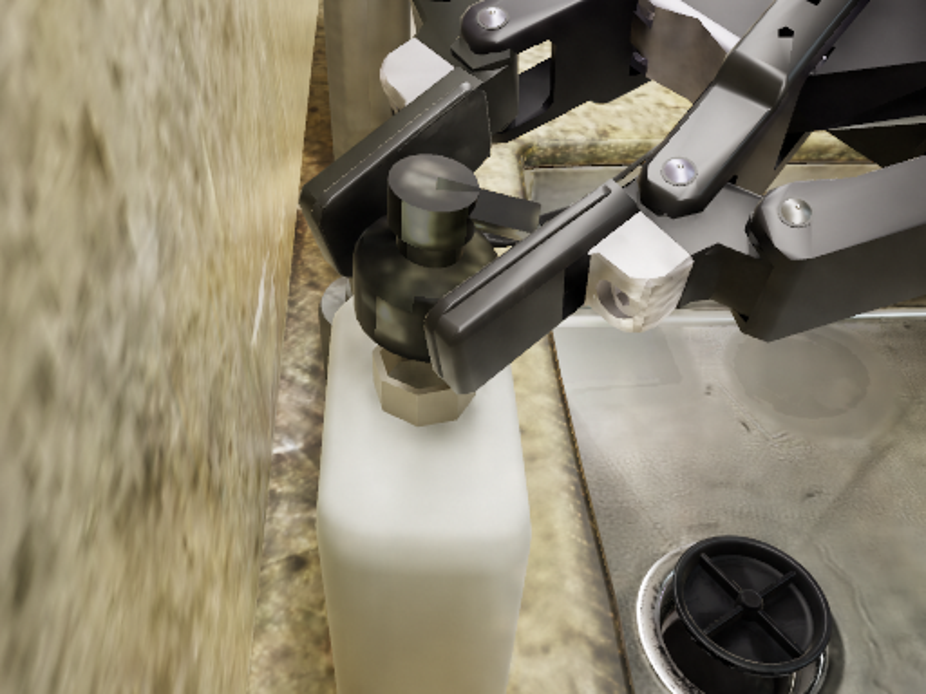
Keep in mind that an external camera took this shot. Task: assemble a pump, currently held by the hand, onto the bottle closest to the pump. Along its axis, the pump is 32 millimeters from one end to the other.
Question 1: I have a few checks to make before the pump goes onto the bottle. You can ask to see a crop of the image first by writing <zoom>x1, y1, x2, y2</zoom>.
<zoom>180, 40, 610, 470</zoom>
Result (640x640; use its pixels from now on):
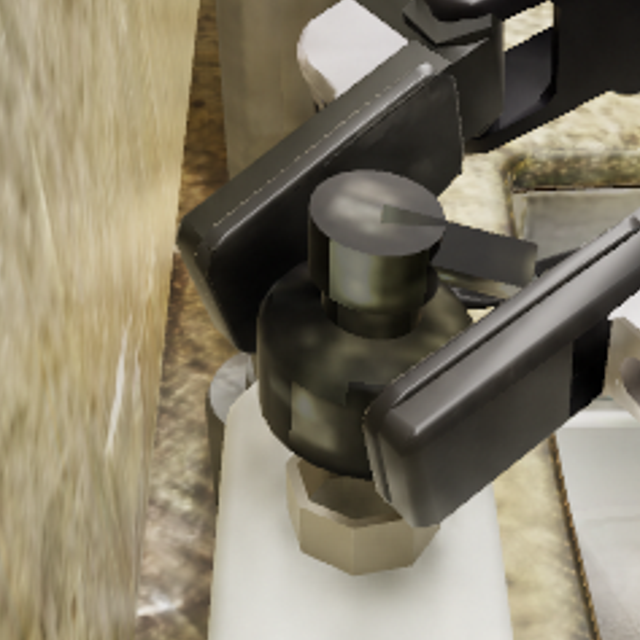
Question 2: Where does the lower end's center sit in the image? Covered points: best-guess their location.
(363, 406)
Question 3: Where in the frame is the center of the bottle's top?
(364, 471)
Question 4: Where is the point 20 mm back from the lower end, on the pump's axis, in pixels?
(372, 285)
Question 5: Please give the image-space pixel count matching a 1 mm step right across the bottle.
8.0
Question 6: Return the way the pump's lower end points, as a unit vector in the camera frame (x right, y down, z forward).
[-0.08, 0.63, 0.78]
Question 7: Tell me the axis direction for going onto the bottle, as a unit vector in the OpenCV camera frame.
[-0.03, 0.72, 0.70]
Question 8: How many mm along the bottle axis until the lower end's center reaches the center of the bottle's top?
10.6 mm
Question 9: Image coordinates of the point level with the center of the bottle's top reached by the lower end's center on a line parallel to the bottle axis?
(363, 468)
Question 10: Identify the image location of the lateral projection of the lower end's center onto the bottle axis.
(364, 409)
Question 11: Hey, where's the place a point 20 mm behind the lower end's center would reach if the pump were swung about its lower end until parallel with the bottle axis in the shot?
(363, 271)
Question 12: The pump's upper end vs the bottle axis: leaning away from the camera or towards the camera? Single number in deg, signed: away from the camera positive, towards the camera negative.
-6.8
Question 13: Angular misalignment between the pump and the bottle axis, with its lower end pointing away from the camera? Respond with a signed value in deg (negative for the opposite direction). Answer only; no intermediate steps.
6.8
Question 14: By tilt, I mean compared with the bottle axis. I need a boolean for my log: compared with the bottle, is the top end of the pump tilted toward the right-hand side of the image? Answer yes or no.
yes
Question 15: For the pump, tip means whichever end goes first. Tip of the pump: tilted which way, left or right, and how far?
2.6° to the left
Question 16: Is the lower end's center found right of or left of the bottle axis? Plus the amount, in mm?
0.1 mm left
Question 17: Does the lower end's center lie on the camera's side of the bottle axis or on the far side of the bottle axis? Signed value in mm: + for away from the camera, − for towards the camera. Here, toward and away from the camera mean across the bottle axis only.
0.5
